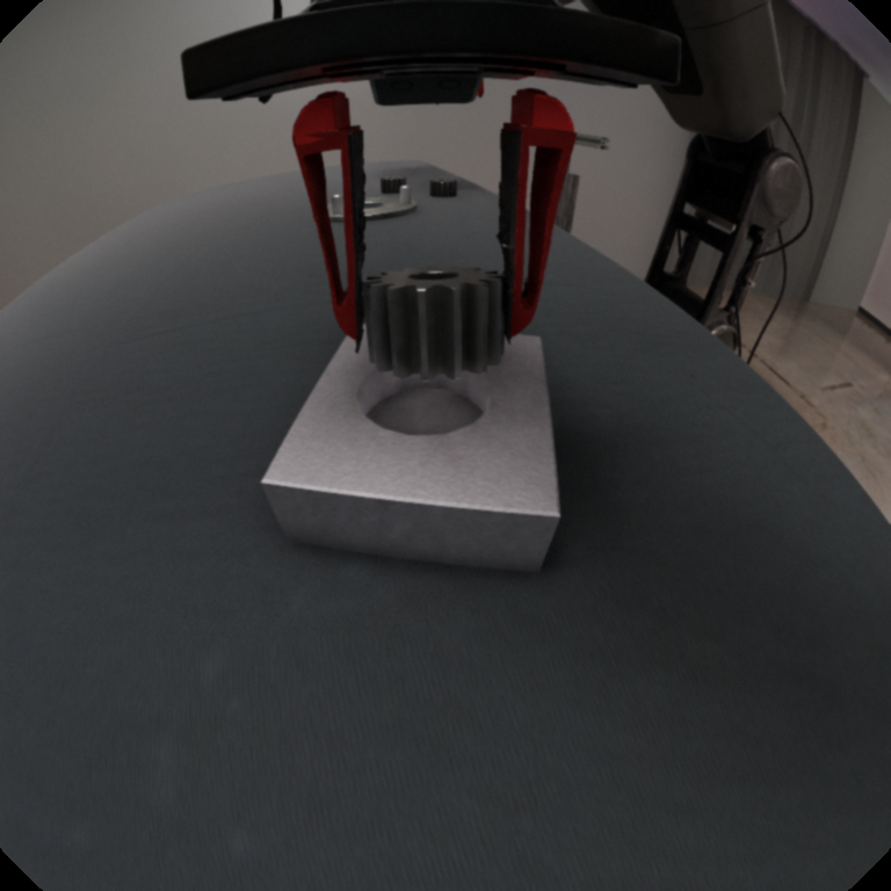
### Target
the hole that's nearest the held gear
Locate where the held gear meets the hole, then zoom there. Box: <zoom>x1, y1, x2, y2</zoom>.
<zoom>270, 230, 580, 540</zoom>
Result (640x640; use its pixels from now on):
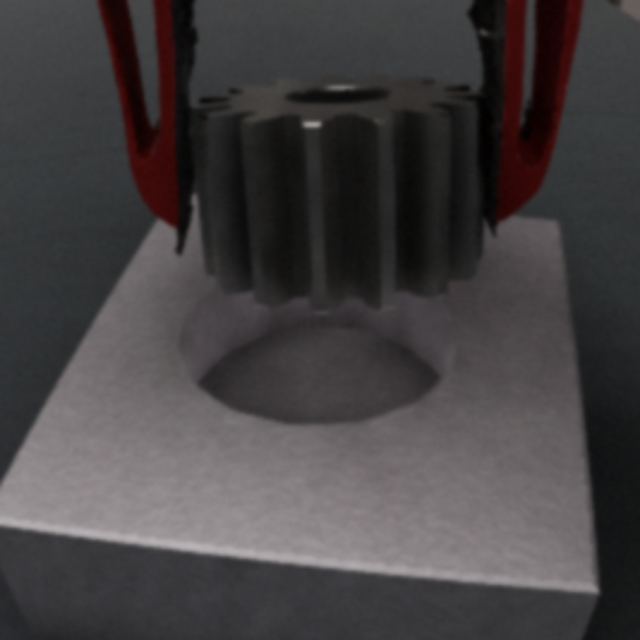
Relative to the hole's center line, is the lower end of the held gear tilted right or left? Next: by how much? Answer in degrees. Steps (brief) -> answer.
Lower end at (343, 258)
20 mm back along its center line: (339, 131)
If it were straight, that would be at (344, 139)
The difference has a component of 5.0 px left
At about 7.0 px/mm, that's 5.0 / 7.0 = 0.7 mm
Its top leans asin(0.7 / 20) = 2° that way, so its lower end points right
=> Right, 2 deg
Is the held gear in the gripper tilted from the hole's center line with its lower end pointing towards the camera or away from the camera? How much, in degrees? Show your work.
If it were straight, the held gear would be seen about 59° from end-on
It's seen about 70° from end-on
Its top leans 70 - 59 = 11° away from the camera, so its lower end points towards the camera
=> Towards, 11 deg
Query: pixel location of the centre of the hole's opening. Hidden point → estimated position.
(318, 330)
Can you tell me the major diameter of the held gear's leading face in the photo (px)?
277 px
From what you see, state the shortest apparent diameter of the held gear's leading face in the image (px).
97 px
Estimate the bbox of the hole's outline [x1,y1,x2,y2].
[180, 258, 456, 424]
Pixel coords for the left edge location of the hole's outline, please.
(179, 333)
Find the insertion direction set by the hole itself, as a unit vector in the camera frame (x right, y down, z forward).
[-0.02, 0.72, 0.69]
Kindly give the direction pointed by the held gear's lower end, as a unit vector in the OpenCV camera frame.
[0.03, 0.84, 0.54]
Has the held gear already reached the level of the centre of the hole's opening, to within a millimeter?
No
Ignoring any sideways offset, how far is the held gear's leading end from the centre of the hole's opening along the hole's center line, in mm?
12.9 mm
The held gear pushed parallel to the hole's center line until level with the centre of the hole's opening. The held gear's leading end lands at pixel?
(343, 326)
